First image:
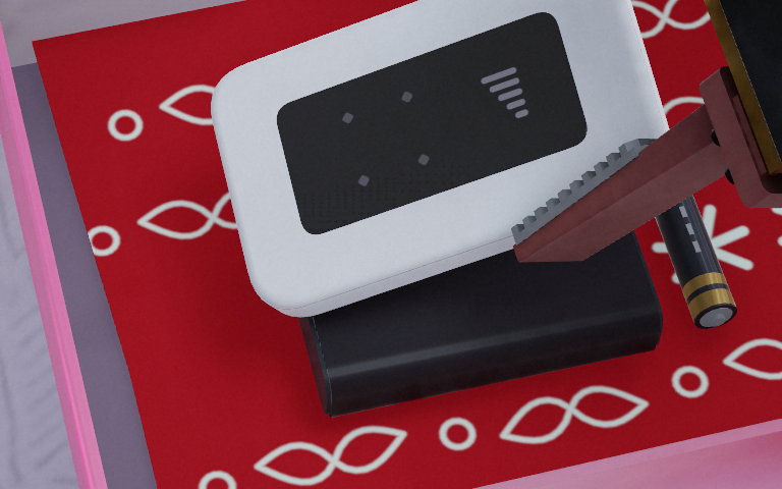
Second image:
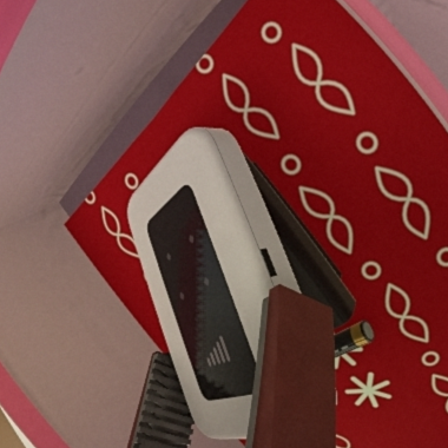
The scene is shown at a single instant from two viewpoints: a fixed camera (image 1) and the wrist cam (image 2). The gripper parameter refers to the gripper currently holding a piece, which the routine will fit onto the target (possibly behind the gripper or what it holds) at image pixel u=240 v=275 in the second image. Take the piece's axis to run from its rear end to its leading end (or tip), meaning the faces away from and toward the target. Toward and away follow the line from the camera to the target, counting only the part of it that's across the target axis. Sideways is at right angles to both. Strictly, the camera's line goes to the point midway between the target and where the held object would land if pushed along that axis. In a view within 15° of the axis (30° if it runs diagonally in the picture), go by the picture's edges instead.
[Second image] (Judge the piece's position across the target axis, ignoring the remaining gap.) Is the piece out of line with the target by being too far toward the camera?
Yes
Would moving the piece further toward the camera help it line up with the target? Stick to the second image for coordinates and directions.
No
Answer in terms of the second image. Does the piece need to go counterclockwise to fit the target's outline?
Yes
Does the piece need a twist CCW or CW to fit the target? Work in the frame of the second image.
It needs a 2° twist CCW.
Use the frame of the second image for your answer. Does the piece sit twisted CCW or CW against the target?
It sits twisted 2° CW.
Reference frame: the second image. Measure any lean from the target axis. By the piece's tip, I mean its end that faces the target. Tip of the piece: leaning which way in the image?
Right
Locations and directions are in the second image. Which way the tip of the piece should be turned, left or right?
It should be turned to the left.
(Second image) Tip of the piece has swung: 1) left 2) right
2
